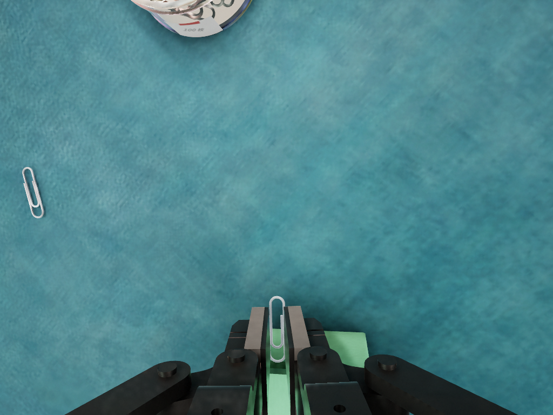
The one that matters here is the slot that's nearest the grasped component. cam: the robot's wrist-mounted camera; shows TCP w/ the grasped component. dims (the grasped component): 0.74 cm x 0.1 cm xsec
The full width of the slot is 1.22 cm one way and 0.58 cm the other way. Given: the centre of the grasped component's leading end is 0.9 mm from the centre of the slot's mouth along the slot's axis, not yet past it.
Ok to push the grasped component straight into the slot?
No. Turn the grasped component 2.3 deg clockwise, as seen from its rear end. Then push it straight in.
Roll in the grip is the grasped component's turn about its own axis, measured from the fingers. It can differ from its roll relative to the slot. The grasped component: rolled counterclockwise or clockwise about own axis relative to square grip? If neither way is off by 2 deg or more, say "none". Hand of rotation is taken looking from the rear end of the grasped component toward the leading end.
Clockwise
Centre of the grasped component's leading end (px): x=277, y=362
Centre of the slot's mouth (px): x=278, y=364
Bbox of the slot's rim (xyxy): [261, 360, 293, 369]
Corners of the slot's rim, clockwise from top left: x=264, y=360, x=293, y=361, x=291, y=369, x=261, y=367
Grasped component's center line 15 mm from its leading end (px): x=276, y=327
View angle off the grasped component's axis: 61.1 deg
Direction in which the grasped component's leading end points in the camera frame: [0.03, 0.99, 0.11]
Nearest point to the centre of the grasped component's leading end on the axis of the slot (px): x=277, y=362
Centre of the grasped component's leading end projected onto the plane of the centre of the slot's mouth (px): x=277, y=364
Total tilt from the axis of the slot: 0.7 deg
